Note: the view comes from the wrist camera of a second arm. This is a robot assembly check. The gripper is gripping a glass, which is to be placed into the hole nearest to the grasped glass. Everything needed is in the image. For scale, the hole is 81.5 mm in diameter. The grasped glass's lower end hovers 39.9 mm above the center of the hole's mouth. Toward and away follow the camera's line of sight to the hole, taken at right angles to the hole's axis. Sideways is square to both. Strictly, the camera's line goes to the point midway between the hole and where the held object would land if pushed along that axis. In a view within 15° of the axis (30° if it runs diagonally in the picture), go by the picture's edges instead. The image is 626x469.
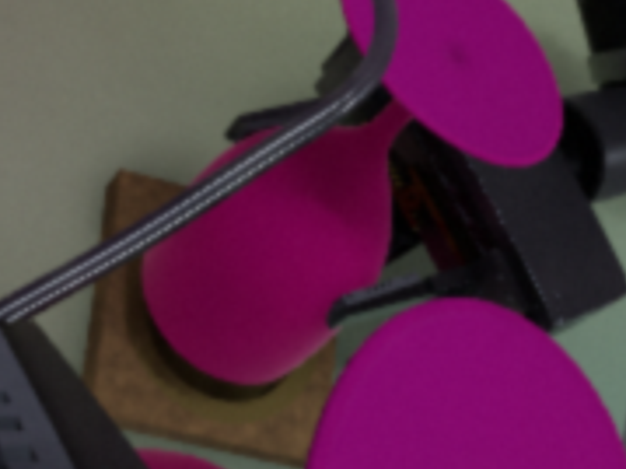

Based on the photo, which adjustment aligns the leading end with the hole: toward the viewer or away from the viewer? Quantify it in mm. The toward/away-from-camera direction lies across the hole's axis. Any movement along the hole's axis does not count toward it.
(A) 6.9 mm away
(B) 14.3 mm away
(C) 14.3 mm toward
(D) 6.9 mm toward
B
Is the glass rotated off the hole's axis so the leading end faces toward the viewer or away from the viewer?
toward
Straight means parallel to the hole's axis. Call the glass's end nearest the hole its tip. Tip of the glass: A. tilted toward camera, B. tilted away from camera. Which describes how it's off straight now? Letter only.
A
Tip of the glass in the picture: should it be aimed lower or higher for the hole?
higher
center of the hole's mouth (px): (227, 312)
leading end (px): (232, 291)
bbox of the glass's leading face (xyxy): [142, 204, 315, 384]
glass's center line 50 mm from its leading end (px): (285, 235)
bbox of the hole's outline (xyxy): [144, 227, 304, 401]
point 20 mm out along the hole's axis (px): (245, 301)
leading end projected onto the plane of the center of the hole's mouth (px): (196, 314)
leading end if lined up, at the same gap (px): (264, 289)
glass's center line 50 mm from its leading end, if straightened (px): (285, 255)
